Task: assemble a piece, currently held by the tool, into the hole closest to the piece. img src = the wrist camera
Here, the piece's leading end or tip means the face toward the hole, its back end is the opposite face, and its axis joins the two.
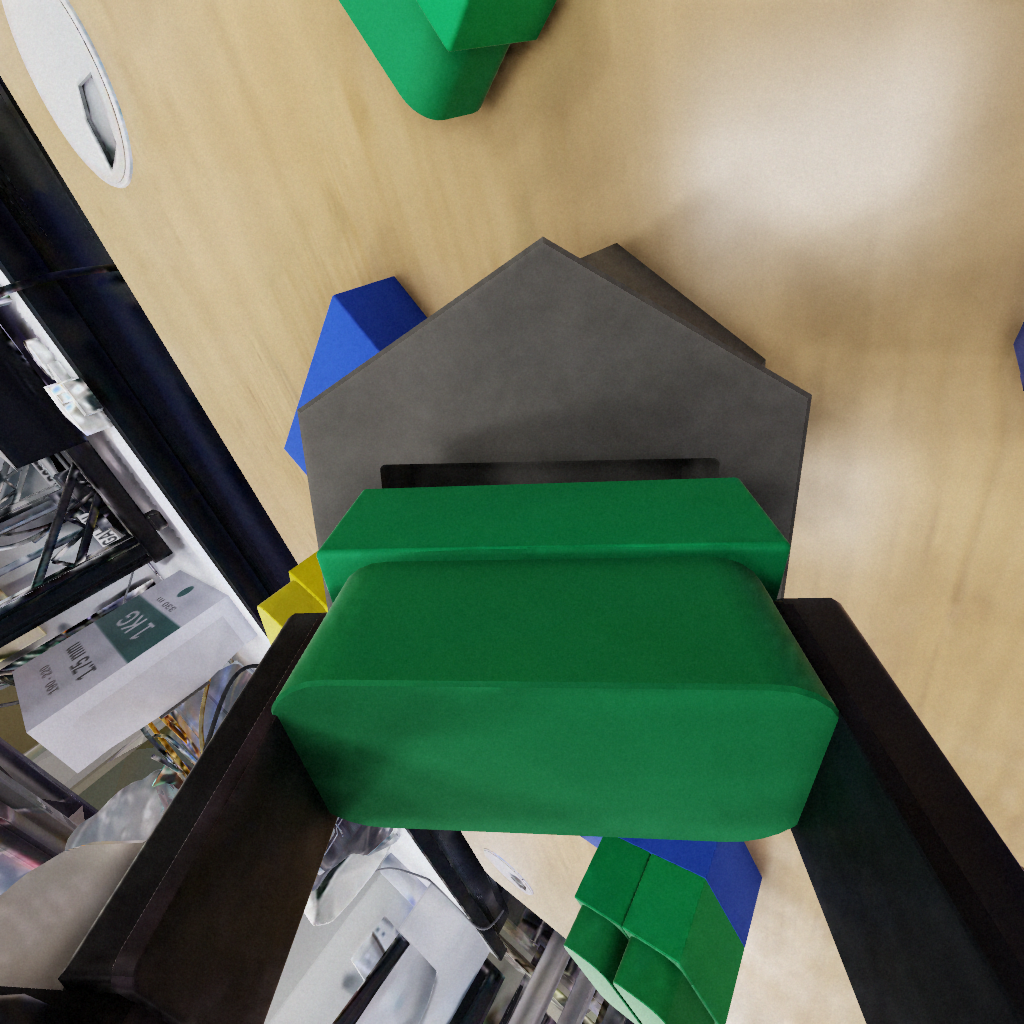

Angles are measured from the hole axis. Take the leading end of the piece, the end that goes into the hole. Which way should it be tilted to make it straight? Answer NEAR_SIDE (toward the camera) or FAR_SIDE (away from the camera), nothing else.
FAR_SIDE

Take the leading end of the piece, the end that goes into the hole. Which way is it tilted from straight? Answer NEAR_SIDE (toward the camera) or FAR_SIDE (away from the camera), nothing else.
NEAR_SIDE
